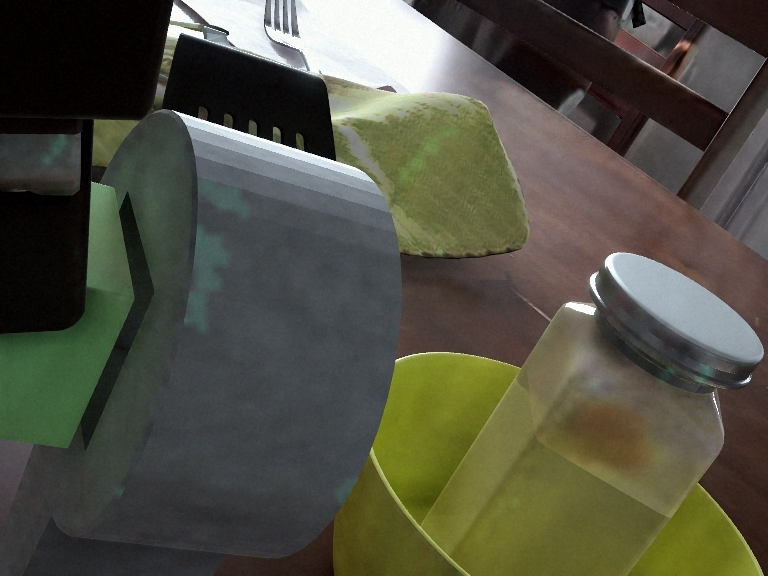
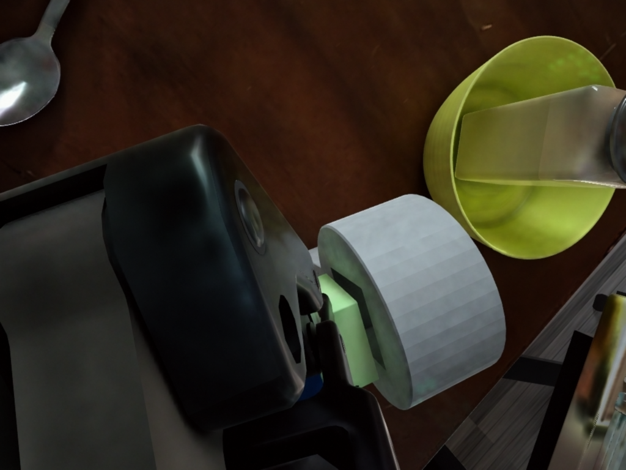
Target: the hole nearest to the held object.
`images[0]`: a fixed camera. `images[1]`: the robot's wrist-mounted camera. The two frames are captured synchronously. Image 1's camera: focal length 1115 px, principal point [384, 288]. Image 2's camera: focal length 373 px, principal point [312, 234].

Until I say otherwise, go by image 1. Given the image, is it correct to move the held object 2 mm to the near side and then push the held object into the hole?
No. That move goes the wrong way. Turn the held object 3.6 degrees counterclockwise, as seen from its tail end. Move the held object 2 mm to the far side. Then push it straight in.
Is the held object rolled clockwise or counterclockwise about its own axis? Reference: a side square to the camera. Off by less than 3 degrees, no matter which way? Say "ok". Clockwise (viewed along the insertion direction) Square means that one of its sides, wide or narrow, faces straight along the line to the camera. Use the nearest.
Clockwise
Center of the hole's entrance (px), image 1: [107, 316]
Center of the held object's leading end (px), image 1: [91, 314]
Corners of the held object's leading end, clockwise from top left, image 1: [114, 186], [135, 298], [67, 450], [56, 327]
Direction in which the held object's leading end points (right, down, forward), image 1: [0.85, 0.21, 0.48]
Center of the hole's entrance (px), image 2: [356, 314]
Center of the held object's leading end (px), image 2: [350, 322]
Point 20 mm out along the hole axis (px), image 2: [308, 335]
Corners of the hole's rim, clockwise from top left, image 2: [330, 266], [361, 288], [386, 371], [351, 335]
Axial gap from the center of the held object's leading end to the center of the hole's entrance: 3 mm
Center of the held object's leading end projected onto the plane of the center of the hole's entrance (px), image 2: [357, 319]
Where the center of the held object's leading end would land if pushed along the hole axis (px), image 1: [109, 318]
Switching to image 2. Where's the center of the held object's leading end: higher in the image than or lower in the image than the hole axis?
Lower
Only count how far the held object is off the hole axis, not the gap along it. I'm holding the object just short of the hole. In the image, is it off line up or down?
down
